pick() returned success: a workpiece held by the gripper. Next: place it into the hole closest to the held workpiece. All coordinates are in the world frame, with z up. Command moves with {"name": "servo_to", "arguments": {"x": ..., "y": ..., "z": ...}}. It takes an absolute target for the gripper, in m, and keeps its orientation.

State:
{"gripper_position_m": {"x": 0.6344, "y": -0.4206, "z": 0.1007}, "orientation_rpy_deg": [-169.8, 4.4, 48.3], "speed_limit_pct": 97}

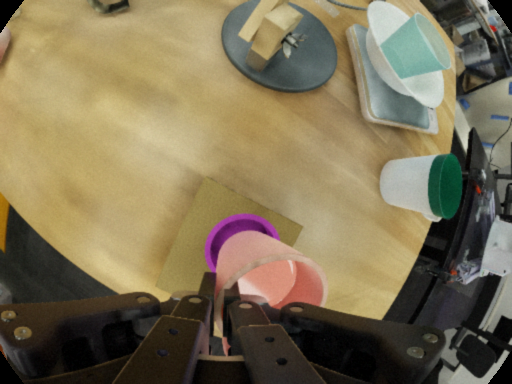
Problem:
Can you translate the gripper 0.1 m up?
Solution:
{"name": "servo_to", "arguments": {"x": 0.6344, "y": -0.4206, "z": 0.2007}}
